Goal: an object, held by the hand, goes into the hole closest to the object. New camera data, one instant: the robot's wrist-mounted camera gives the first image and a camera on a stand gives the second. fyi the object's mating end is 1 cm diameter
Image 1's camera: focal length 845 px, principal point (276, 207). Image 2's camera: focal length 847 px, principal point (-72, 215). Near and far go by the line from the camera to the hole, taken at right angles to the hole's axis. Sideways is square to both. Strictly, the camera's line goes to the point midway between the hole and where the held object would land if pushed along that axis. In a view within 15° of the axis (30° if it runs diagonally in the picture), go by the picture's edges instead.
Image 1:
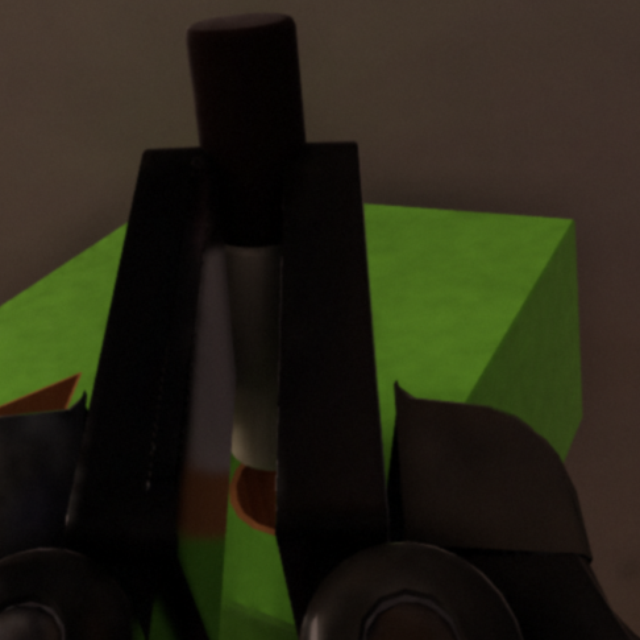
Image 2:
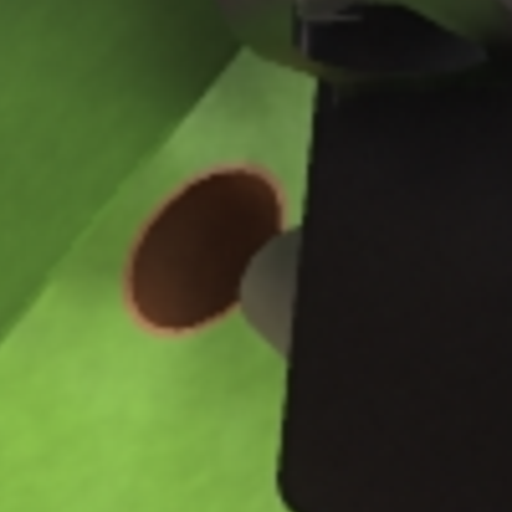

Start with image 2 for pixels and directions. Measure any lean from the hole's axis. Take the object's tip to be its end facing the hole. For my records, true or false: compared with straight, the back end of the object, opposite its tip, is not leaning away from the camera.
True
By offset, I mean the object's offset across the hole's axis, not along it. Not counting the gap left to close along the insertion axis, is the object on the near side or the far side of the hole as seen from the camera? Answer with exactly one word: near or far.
far
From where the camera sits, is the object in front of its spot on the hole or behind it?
behind
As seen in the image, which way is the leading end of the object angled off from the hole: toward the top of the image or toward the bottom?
top
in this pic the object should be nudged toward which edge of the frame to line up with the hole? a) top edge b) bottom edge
b
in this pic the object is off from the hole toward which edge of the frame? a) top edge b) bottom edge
a
